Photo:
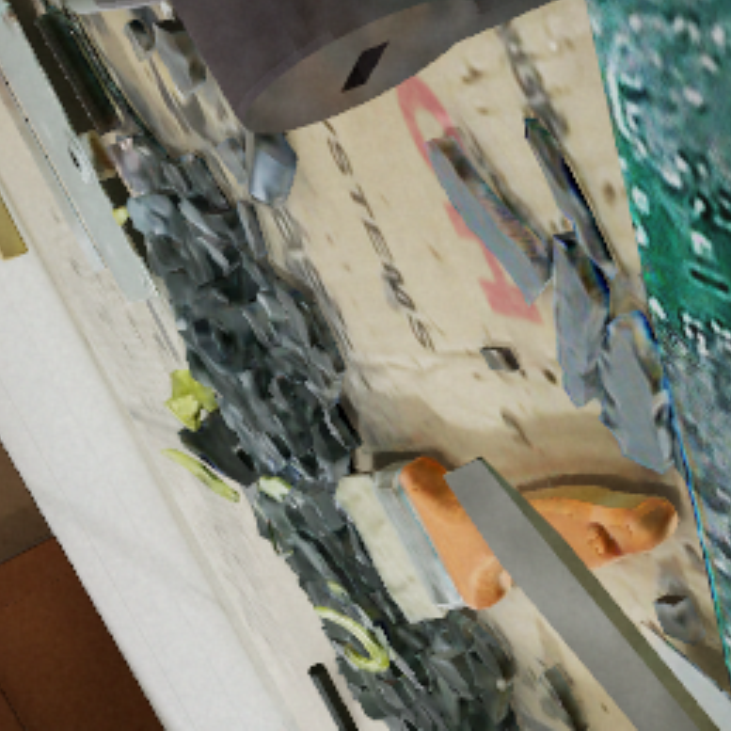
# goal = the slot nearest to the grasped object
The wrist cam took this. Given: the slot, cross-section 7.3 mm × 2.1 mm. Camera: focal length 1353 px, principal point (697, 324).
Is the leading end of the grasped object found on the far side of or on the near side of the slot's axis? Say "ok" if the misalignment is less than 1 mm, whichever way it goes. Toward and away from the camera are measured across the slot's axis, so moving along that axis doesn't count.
Far side
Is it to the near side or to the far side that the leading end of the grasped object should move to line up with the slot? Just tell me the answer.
Near side
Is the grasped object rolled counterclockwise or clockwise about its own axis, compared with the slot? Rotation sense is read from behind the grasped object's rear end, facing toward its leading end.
Clockwise
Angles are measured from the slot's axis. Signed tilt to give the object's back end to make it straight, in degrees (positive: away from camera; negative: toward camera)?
-8°
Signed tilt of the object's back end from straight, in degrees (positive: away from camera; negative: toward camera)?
+8°
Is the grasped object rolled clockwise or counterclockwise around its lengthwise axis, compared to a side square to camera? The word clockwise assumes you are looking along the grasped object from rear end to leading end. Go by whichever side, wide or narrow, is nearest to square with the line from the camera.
Clockwise
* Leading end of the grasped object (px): (461, 466)
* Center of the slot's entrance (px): (364, 68)
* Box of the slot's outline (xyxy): [339, 40, 389, 93]
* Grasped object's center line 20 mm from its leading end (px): (630, 672)
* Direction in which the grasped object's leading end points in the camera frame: [-0.60, -0.78, -0.17]
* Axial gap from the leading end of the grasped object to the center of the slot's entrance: 26.6 mm
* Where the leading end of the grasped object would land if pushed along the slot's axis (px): (277, 143)
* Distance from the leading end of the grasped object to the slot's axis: 10.6 mm
